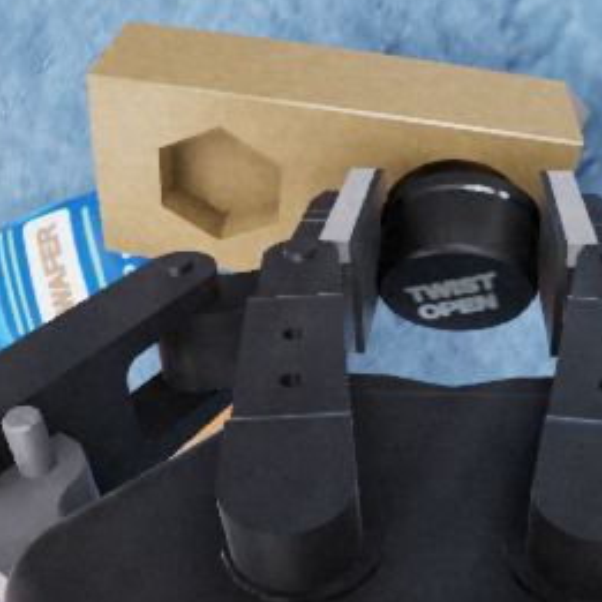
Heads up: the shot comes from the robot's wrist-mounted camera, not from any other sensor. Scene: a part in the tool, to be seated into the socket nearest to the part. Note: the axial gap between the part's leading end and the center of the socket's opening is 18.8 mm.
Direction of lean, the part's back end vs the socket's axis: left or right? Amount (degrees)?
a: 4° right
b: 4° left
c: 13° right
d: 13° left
b
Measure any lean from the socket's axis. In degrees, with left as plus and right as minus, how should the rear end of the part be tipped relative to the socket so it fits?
-4°
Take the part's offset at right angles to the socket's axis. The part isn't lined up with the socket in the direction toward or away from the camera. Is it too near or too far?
Too near
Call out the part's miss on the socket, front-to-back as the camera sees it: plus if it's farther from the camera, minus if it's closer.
-13.7 mm
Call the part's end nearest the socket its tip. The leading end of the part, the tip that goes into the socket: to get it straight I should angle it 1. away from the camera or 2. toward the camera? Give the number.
1
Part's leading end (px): (461,223)
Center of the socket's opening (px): (453,218)
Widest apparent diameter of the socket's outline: 143 px
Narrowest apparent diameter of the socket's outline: 111 px
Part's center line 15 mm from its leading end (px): (459,286)
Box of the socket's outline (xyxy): [381, 159, 524, 270]
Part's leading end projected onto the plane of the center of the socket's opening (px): (457,170)
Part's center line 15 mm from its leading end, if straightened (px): (464,274)
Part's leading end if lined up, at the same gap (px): (456,273)
